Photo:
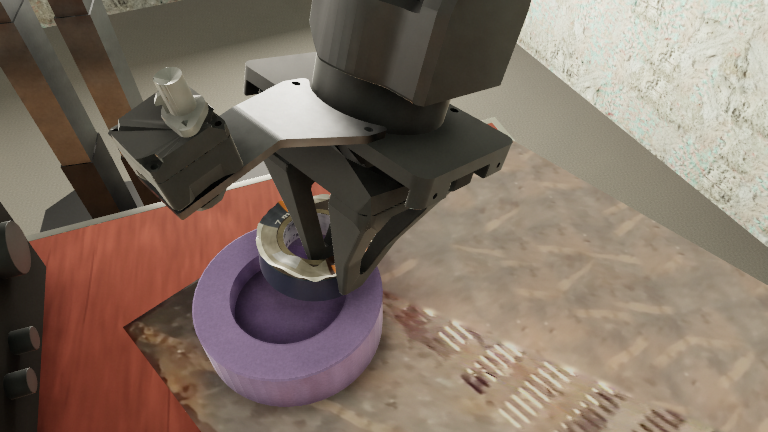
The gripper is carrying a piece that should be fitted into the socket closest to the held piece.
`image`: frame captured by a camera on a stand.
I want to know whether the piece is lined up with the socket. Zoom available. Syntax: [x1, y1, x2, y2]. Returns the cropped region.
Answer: [160, 162, 430, 432]
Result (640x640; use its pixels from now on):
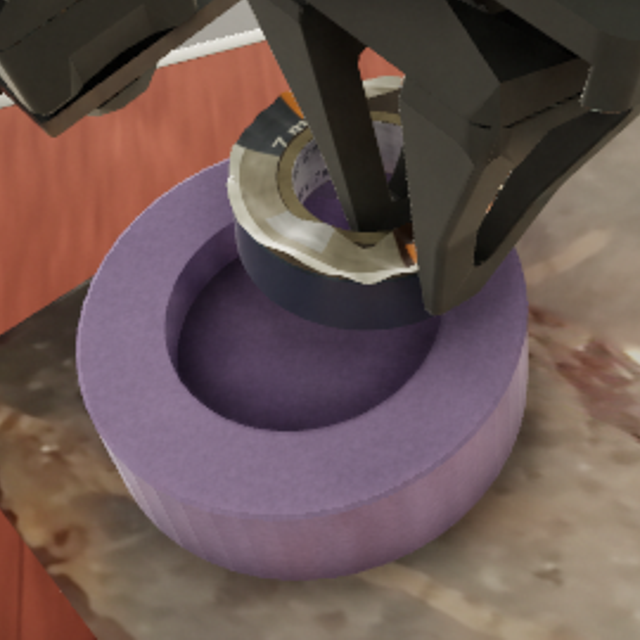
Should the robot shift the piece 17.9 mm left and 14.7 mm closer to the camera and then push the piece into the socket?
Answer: No. Swing the piece's upper end 6° left and 2° closer to the camera, pivoting on its bottom. Then make that move, and slide it straight in.
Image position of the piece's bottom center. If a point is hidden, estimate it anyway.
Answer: [369, 224]
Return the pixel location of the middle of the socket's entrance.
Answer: [305, 306]
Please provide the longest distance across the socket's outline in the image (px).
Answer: 282 px
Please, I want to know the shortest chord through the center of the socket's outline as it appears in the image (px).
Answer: 227 px
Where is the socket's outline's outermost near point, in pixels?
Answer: [325, 427]
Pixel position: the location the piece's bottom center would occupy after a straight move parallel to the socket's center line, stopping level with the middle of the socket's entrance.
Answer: [371, 239]
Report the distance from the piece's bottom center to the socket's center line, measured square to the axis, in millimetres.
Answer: 23.1 mm
